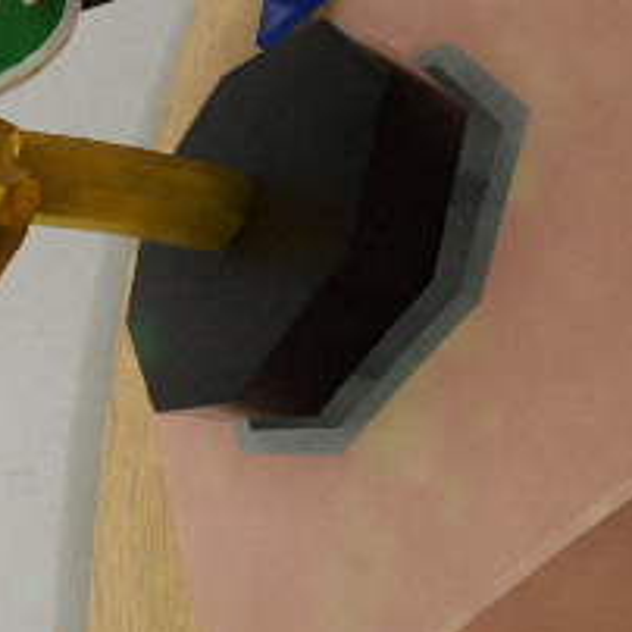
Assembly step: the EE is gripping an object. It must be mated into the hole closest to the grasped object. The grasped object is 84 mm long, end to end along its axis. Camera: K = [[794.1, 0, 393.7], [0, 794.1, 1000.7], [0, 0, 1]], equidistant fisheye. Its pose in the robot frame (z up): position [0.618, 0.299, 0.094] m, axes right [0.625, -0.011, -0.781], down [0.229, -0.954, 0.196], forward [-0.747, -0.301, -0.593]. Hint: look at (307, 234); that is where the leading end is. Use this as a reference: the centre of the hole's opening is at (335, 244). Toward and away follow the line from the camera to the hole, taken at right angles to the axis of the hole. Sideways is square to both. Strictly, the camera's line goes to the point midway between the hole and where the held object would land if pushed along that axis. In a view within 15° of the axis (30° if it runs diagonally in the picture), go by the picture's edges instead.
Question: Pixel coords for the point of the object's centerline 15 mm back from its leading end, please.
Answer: (181, 202)
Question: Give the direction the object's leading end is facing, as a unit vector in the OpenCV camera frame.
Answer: [0.75, -0.27, 0.60]
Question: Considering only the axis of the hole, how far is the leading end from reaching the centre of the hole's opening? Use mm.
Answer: 3 mm
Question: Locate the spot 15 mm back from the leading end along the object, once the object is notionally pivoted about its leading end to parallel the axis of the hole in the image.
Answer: (179, 198)
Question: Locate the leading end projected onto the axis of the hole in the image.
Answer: (308, 235)
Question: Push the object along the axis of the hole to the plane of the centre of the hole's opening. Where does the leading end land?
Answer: (334, 243)
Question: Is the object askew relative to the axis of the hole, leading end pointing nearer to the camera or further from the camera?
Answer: Further
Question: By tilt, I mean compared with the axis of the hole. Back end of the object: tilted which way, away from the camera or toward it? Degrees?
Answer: Toward the camera, 4.3°
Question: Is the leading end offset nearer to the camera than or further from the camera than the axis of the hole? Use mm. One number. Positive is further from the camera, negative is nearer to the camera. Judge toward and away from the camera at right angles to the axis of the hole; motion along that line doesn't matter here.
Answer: 0
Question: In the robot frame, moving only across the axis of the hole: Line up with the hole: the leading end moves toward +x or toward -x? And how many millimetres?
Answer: 0 mm
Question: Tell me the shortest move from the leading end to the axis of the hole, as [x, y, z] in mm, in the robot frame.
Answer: [0.2, -0.2, 0.0]
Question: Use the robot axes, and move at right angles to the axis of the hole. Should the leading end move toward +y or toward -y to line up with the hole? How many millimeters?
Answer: 0 mm
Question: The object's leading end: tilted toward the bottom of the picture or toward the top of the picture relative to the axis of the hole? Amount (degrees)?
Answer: 1.3 degrees up
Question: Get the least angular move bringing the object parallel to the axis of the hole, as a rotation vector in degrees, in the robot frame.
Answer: [-4, -2, 0]
